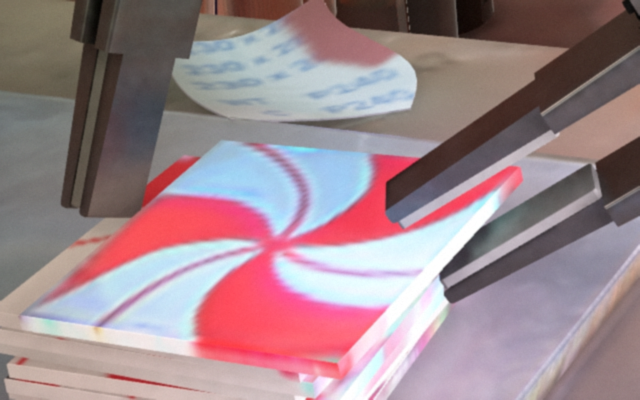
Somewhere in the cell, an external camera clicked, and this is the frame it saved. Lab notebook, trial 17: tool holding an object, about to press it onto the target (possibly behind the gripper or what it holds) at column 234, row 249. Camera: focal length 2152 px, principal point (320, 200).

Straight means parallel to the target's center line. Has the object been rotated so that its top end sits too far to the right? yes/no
no

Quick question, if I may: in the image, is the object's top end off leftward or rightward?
It is off 4° leftward.

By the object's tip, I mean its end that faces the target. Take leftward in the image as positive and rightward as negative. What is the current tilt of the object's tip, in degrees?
-4°

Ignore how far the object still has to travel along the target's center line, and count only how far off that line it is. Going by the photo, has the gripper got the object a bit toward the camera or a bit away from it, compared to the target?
A bit toward the camera, 25.7 mm.

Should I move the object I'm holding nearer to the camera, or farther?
I should move it farther.

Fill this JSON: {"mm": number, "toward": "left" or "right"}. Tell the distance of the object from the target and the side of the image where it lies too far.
{"mm": 11.1, "toward": "right"}
